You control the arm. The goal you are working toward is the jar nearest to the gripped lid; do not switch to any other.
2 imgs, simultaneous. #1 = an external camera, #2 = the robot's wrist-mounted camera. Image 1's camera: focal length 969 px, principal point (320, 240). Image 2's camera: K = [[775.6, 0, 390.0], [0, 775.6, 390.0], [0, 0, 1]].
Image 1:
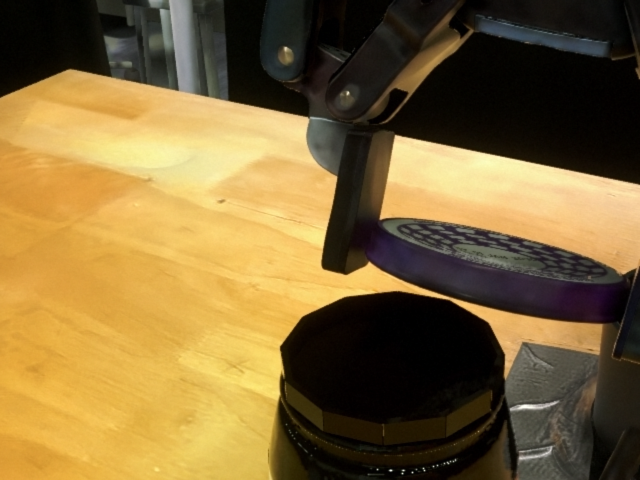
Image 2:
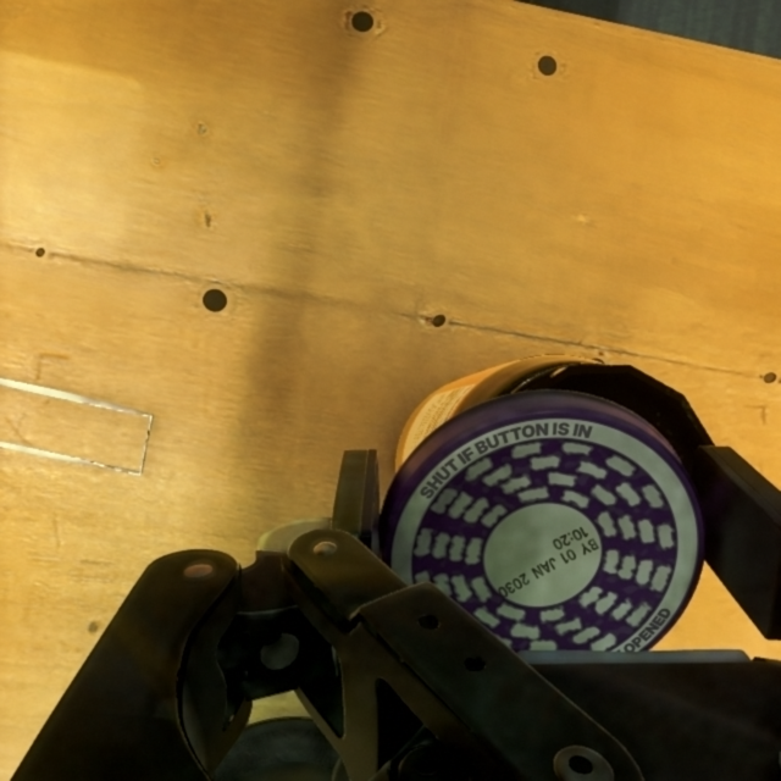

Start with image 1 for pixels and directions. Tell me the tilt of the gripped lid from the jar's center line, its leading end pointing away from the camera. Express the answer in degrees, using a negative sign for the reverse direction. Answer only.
-21

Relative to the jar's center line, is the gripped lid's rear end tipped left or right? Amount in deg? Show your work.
Leading end at (492, 282)
10 mm back along its center line: (501, 244)
If it were straight, that would be at (493, 248)
The difference has a component of 8.2 px right
At about 4.0 px/mm, that's 8.2 / 4.0 = 2.0 mm
Its rear end leans asin(2.0 / 10) = 12° that way, so its leading end points left
Final answer: right, 12°

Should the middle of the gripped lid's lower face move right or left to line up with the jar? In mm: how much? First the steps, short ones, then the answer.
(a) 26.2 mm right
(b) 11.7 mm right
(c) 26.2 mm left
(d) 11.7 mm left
Leading end at (492, 282), jar at (391, 350)
Gap along the axis ≈ 21.1 mm
Pushed straight on, it lands at (489, 349)
Its miss has a component of 98.2 px right
Scale that way ≈ 3.75 px/mm
Offset = 98.2 / 3.75 = 26.2 mm
Final answer: c
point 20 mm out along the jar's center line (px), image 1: (390, 287)
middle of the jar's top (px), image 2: (605, 485)
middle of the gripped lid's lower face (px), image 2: (535, 538)
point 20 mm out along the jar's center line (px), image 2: (641, 490)
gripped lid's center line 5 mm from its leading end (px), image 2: (540, 550)
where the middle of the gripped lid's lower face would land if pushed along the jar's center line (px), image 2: (508, 527)

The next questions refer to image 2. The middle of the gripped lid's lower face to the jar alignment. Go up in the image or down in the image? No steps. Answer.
up

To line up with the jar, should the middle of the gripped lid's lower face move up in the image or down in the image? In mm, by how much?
up, 15.5 mm
